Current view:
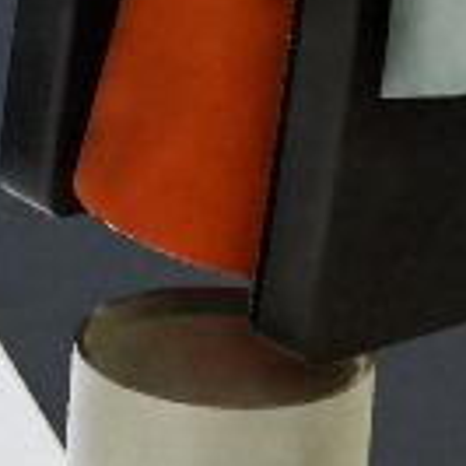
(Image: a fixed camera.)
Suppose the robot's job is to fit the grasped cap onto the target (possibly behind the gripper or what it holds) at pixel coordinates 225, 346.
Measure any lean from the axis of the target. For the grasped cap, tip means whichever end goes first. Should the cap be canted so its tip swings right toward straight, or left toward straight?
Right
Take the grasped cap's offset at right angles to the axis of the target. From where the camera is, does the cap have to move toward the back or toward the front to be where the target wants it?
front
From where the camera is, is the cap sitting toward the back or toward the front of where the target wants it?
back
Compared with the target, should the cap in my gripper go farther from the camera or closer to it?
It should go closer to the camera.
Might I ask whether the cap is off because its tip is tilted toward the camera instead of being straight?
Yes
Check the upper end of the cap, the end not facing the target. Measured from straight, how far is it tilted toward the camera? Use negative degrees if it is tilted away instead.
-6.5°
